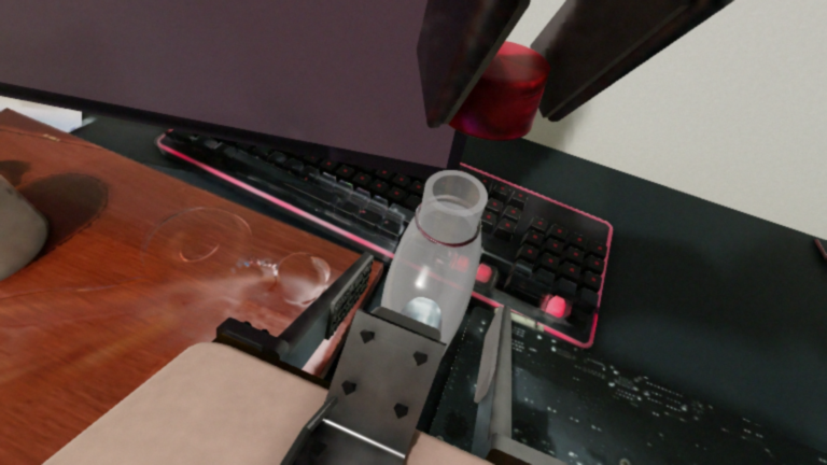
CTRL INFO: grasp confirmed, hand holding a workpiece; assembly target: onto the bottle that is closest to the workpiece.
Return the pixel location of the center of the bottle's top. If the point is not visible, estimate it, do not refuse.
(456, 191)
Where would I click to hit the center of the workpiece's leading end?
(486, 114)
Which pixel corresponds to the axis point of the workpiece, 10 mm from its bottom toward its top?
(493, 84)
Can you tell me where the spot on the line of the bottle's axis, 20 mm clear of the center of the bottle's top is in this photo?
(467, 152)
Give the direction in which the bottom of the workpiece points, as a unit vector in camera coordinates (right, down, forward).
[-0.07, 0.67, 0.74]
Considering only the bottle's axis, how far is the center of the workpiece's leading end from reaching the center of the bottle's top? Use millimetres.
34.8 mm
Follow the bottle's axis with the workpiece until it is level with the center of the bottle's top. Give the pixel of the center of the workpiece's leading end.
(463, 190)
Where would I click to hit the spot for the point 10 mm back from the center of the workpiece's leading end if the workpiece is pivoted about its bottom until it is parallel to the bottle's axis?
(495, 85)
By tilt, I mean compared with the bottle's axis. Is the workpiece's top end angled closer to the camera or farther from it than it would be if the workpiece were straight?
It's angled farther from the camera.
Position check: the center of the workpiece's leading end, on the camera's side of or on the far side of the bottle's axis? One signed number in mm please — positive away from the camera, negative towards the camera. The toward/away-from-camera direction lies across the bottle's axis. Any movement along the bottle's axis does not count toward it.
2.0
